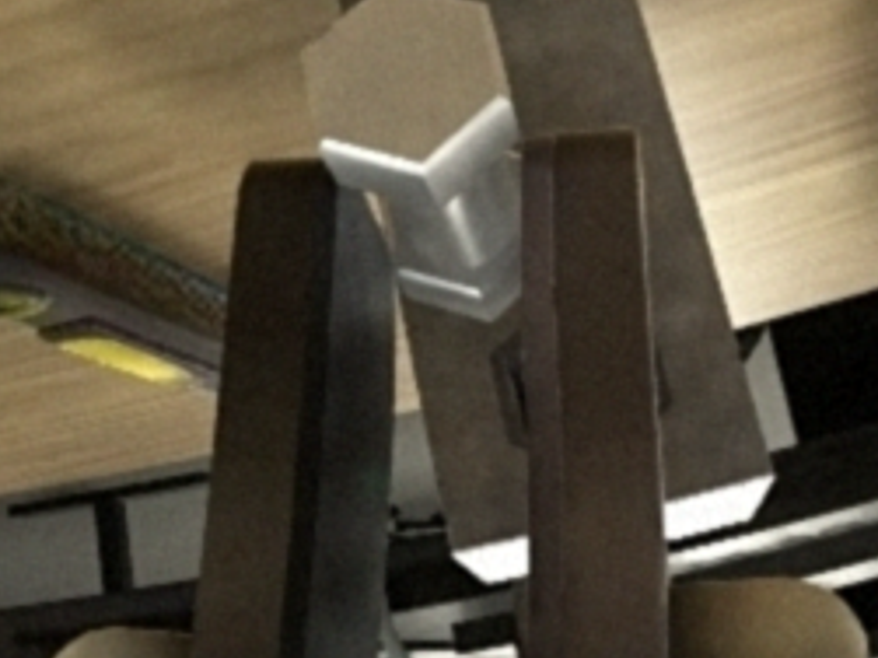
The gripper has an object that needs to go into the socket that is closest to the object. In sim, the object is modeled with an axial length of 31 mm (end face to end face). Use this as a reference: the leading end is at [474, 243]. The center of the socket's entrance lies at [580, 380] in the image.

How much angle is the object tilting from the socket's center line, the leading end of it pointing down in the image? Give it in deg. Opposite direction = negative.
1.9
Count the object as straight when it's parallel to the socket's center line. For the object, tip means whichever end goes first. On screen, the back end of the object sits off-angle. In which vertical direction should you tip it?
Down
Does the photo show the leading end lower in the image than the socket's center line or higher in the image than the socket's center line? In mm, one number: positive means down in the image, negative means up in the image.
-3.2
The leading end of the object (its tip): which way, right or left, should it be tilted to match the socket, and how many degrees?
Left, 2.0°
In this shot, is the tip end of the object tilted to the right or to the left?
It's tilted to the right.
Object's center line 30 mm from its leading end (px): [405, 80]
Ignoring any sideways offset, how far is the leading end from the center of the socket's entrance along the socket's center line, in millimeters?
Can't tell exactly when looking along the axis: about 33 to 50 mm. A look from the side would settle it.
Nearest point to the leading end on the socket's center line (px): [561, 279]
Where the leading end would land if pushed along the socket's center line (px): [513, 352]
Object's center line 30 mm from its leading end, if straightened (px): [422, 94]
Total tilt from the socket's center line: 2.8 deg
